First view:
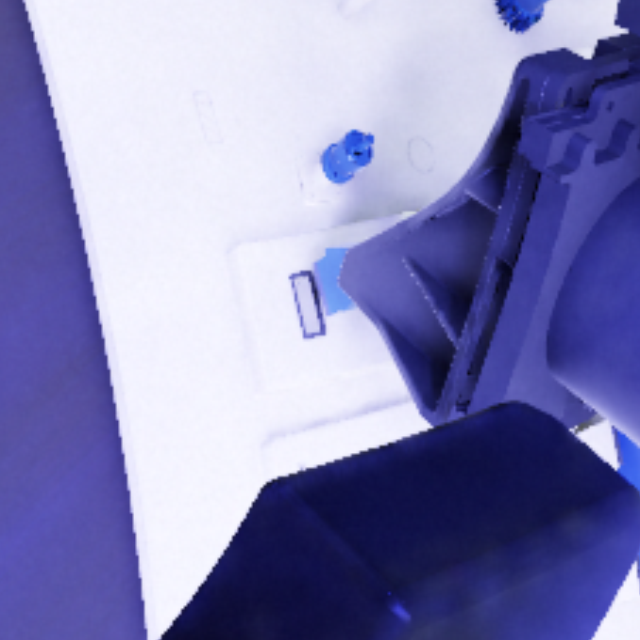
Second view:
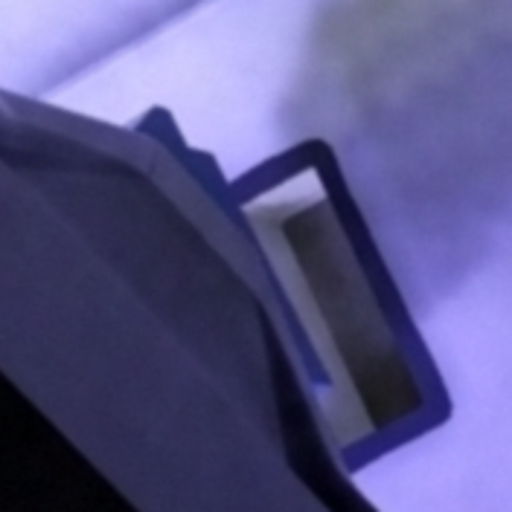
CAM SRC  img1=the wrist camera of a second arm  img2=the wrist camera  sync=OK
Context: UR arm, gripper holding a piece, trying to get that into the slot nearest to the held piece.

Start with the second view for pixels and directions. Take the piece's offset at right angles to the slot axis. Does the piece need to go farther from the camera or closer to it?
Closer to the camera, by 1.7 mm.
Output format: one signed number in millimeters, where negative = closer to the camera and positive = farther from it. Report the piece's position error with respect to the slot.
1.7
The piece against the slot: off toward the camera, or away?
away
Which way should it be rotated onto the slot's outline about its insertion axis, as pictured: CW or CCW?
CW
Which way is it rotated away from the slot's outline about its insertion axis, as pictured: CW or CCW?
CCW
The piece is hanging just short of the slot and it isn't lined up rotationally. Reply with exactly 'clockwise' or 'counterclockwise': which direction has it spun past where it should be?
counterclockwise
